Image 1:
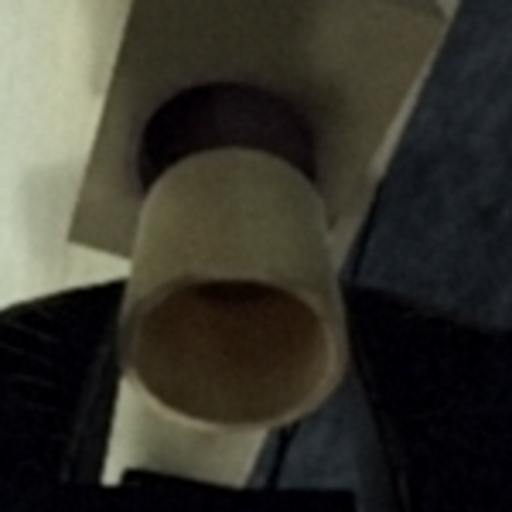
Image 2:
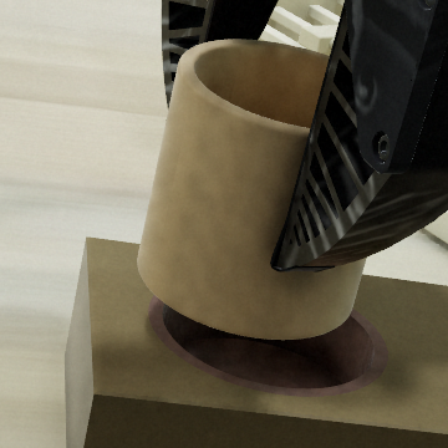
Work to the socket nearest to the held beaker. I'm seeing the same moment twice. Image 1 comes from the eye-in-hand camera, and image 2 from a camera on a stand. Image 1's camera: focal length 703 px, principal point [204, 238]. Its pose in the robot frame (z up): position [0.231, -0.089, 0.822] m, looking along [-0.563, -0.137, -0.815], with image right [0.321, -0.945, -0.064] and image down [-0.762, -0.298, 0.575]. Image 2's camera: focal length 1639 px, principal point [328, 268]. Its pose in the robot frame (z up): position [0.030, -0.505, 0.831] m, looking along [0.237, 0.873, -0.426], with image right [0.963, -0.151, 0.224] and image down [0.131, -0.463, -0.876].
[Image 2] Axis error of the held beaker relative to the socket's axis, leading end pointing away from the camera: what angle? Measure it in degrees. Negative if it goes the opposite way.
1

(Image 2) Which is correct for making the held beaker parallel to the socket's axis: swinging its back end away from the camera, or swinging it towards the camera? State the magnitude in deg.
Away, 1 deg

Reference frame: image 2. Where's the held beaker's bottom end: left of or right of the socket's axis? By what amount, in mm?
Left, 9.2 mm

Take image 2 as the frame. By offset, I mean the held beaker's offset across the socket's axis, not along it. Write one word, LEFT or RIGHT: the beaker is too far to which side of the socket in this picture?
LEFT

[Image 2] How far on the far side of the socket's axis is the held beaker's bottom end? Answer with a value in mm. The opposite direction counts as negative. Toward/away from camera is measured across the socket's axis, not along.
-9.0
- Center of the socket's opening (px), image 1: [226, 167]
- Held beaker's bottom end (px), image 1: [232, 228]
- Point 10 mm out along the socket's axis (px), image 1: [225, 182]
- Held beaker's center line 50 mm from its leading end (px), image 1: [231, 339]
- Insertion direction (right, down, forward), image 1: [0.06, -0.58, 0.82]
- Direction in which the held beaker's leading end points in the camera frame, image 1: [0.04, -0.58, 0.81]
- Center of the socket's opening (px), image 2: [269, 330]
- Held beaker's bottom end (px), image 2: [245, 282]
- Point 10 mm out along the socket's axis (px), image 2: [277, 298]
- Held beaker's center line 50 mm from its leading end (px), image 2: [287, 110]
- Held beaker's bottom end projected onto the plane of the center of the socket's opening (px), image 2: [232, 337]
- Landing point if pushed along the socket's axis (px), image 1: [234, 200]

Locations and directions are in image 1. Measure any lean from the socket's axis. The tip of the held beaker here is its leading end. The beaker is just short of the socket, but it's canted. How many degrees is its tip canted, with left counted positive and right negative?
+2°

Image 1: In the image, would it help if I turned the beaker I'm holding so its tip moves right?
Yes
